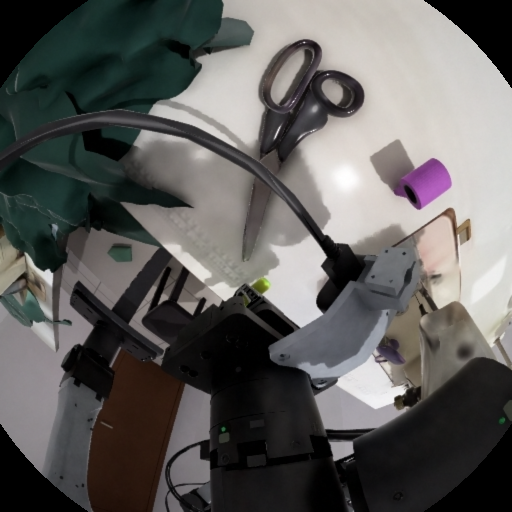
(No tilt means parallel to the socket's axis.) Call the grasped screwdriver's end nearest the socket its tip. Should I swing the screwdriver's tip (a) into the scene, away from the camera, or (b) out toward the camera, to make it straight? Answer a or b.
b

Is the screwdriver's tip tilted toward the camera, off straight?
No.

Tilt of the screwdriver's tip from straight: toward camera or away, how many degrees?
Away, 11°

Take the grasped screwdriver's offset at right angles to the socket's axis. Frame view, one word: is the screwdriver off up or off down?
up

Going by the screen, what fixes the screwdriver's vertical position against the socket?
Bring it lower

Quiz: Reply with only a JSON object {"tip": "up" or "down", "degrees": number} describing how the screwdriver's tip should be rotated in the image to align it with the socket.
{"tip": "down", "degrees": 9}

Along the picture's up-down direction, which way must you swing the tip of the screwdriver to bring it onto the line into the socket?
Downward

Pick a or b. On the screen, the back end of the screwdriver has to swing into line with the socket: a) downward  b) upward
b
